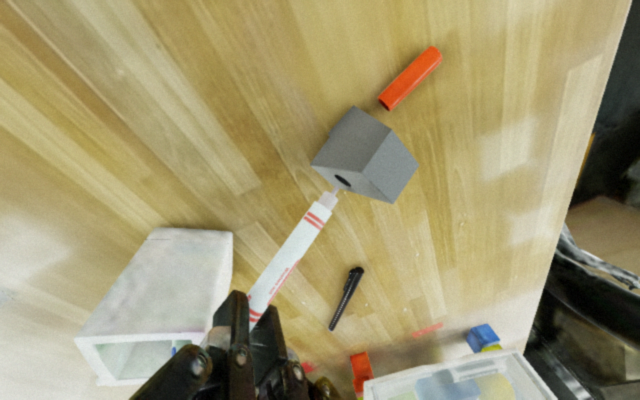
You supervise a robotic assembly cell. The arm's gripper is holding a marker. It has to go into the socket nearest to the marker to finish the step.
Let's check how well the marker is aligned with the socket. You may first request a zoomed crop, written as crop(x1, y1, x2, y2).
crop(270, 140, 370, 240)
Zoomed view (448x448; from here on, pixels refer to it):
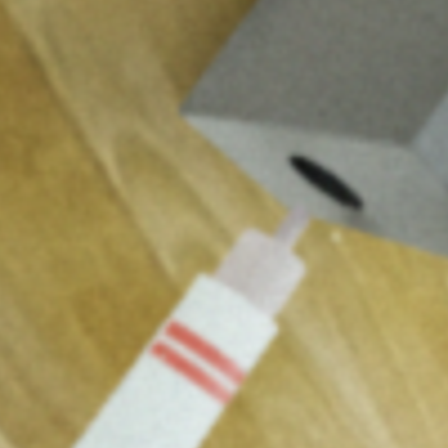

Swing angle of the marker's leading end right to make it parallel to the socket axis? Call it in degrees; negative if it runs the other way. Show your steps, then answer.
Leading end at (305, 208)
30 mm back along its center line: (189, 372)
If it were straight, that would be at (189, 372)
The difference has a component of 0.2 px left
At about 6.84 px/mm, that's 0.2 / 6.84 = 0.0 mm
Its rear end leans asin(0.0 / 30) = 0° that way
=> 0
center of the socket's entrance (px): (326, 182)
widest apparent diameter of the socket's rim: 91 px
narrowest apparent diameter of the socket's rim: 21 px
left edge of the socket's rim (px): (288, 156)
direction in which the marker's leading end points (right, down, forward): [0.58, -0.80, 0.15]
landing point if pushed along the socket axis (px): (321, 185)
